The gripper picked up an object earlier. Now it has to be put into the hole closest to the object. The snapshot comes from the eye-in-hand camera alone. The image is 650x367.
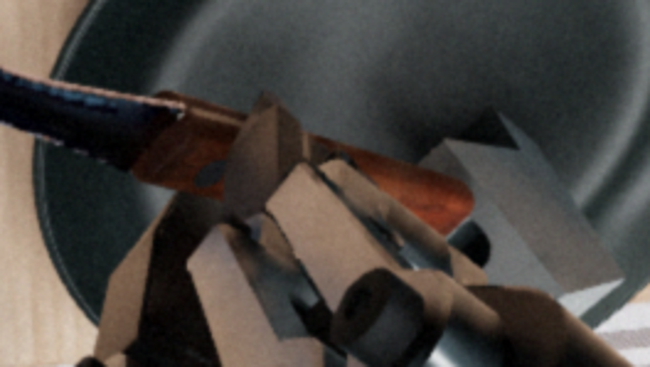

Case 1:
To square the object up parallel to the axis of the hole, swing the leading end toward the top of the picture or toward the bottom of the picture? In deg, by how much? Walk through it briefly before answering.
Leading end at (443, 211)
50 mm back along its center line: (325, 180)
If it were straight, that would be at (345, 212)
The difference has a component of 34.0 px toward the top of the picture
At about 5.4 px/mm, that's 34.0 / 5.4 = 6.3 mm
Its tail end leans asin(6.3 / 50) = 7° that way, so its leading end points toward the bottom of the picture
=> Up, 7 deg

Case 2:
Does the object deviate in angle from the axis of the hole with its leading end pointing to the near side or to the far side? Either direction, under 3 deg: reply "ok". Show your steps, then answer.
Leading end at (443, 211)
50 mm back along its center line: (325, 180)
If it were straight, that would be at (345, 212)
The difference has a component of 19.7 px to the far side
At about 4.8 px/mm, that's 19.7 / 4.8 = 4.1 mm
Its tail end leans asin(4.1 / 50) = 5° that way, so its leading end points to the near side
=> Near side

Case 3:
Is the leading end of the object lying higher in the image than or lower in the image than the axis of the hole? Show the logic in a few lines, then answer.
Leading end at (443, 211), hole at (449, 256)
Gap along the axis ≈ 3.6 mm
Pushed straight in, it lands at (449, 211)
Its miss has a component of 44.5 px toward the top of the picture
Scale that way ≈ 4.42 px/mm
Offset = 44.5 / 4.42 = 10.1 mm
=> Higher
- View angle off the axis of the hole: 21 deg
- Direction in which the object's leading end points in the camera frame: [0.52, 0.20, 0.83]
